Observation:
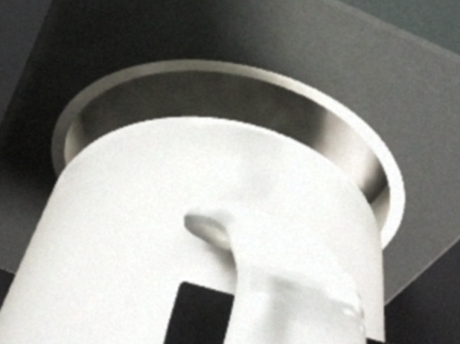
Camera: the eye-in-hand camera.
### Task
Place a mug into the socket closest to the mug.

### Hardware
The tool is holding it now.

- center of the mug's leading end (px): (216, 230)
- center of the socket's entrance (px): (225, 186)
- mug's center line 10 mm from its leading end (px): (209, 267)
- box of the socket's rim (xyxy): [64, 70, 390, 279]
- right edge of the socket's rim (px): (385, 223)
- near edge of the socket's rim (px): (250, 77)

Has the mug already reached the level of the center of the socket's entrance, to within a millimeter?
no
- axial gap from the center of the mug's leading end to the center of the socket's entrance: 14.2 mm
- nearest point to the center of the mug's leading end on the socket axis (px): (213, 238)
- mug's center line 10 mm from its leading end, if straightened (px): (207, 269)
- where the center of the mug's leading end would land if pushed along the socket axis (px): (228, 178)

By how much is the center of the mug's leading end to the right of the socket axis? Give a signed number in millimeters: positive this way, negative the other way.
0.3

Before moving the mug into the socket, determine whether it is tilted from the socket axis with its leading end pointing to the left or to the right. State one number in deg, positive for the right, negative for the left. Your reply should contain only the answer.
-1

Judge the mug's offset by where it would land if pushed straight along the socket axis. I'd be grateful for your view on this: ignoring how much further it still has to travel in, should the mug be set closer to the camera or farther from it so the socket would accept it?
farther

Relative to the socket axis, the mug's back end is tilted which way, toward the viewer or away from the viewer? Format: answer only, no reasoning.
toward
